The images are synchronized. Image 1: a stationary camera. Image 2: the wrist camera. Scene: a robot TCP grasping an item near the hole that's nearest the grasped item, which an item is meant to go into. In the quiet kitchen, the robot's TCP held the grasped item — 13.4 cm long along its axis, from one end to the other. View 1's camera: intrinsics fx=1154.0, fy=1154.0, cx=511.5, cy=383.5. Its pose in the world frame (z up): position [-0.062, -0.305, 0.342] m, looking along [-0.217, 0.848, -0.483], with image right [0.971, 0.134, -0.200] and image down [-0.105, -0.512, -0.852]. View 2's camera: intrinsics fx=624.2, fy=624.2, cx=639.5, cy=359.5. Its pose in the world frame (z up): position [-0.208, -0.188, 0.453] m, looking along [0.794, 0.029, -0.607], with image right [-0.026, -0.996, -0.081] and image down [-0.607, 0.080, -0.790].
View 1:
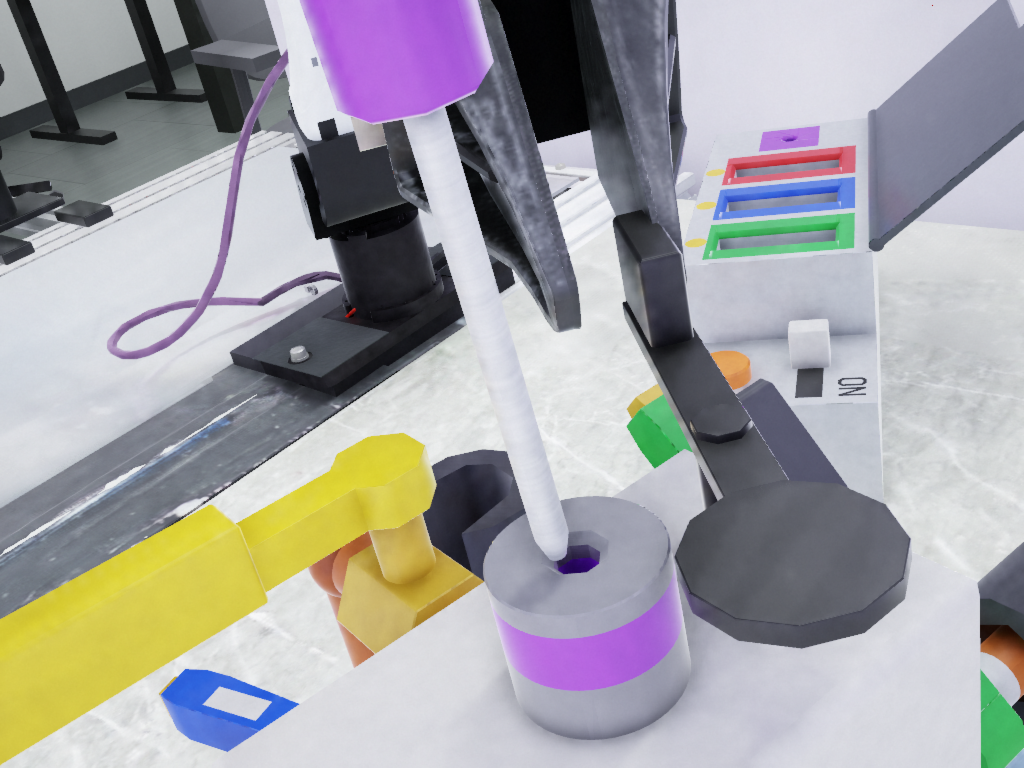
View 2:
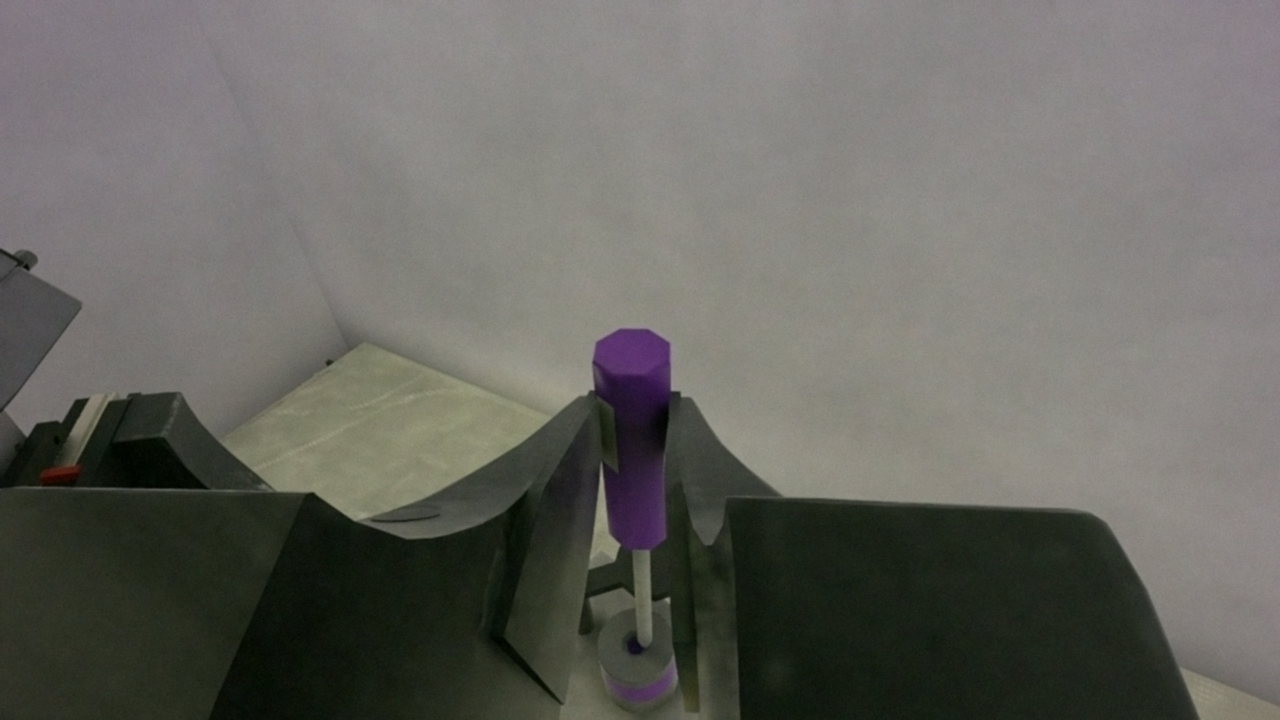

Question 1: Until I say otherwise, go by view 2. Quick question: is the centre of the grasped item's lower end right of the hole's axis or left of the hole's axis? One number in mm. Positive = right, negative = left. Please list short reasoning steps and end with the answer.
Leading end at (645, 644), hole at (635, 643)
Gap along the axis ≈ 2.4 mm
Pushed straight in, it lands at (645, 647)
Its miss has a component of 9.2 px right
Scale that way ≈ 2.8 px/mm
Offset = 9.2 / 2.8 = 3.3 mm
So: 3.3
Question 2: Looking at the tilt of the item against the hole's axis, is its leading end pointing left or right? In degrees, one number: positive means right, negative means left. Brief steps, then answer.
Leading end at (645, 644)
50 mm back along its center line: (641, 565)
If it were straight, that would be at (632, 560)
The difference has a component of 7.9 px right
At about 3.29 px/mm, that's 7.9 / 3.29 = 2.4 mm
Its rear end leans asin(2.4 / 50) = 3° that way, so its leading end points left
So: -3
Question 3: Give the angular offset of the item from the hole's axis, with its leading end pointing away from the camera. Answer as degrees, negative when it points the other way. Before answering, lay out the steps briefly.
If it were straight, the item would be seen about 28° from end-on
It's seen about 26° from end-on
Its rear end leans 28 - 26 = 2° closer to the camera, so its leading end points farther from the camera
So: 2
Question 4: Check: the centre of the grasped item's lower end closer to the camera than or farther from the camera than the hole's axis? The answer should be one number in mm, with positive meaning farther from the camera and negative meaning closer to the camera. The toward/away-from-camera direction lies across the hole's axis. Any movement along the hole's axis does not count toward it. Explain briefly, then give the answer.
View 2: leading end at (645, 644), hole at (635, 643)
View 1: leading end at (557, 555), hole at (575, 552)
Let g be the gap along the axis, d the offset away from view 2's camera, and s the offset to the right in view 2
s ≈ 3.3 mm
In view 2 it looks -0.9 mm out along the axis: 0.48 g + 0.88 d - 0.01 s = -0.9
In view 1 it looks 0.0 mm out along the axis: 0.79 g - 0.06 d - 0.61 s = 0.0
Solving: g = 2.4 mm, d = -2.3 mm
So: -2.3
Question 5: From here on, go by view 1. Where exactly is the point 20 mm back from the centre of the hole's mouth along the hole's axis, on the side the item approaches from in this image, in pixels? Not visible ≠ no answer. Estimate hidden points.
(550, 439)
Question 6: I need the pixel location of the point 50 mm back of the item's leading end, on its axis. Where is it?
(465, 250)
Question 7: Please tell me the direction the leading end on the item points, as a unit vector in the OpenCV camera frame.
[0.25, 0.82, 0.52]
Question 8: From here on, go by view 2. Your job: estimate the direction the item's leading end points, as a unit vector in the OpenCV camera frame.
[0.03, 0.77, 0.64]
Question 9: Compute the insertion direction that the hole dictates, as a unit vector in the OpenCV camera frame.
[0.08, 0.79, 0.61]
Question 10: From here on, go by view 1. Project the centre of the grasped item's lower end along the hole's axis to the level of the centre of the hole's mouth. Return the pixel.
(560, 568)
